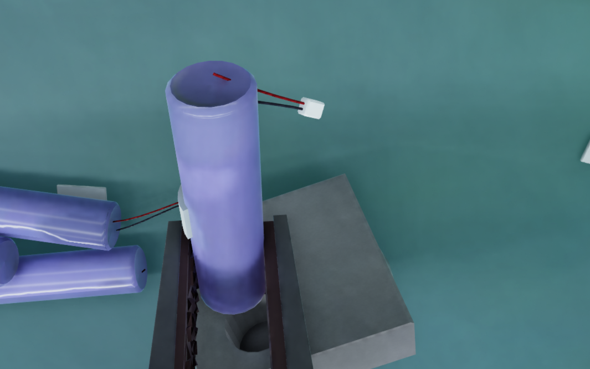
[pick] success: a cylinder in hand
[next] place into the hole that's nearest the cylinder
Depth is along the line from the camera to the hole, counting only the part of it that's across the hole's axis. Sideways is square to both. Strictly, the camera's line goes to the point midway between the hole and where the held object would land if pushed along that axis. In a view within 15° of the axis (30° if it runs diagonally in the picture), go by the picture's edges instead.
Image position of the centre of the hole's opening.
(255, 322)

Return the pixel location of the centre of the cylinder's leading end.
(232, 288)

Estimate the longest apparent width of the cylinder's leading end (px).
67 px

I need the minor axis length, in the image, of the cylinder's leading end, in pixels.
53 px

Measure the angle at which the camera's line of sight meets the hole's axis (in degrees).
30°

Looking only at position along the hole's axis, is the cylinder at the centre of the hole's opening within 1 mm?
no

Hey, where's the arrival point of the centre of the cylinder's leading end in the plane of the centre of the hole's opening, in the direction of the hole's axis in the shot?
(247, 318)

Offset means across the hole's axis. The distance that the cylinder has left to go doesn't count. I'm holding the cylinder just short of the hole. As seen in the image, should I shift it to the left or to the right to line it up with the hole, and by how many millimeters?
To the right, 1.5 mm

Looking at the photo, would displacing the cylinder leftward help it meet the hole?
No

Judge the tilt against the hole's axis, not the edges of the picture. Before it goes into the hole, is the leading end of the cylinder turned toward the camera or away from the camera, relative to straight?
toward

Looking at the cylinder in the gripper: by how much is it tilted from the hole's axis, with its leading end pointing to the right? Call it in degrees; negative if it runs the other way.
-12

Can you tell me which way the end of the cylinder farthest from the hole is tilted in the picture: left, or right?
Right

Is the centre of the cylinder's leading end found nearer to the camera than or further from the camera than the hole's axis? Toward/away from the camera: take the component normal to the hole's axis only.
further

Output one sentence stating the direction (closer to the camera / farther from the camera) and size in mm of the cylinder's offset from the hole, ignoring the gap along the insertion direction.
The cylinder is 2.3 mm farther from the camera.
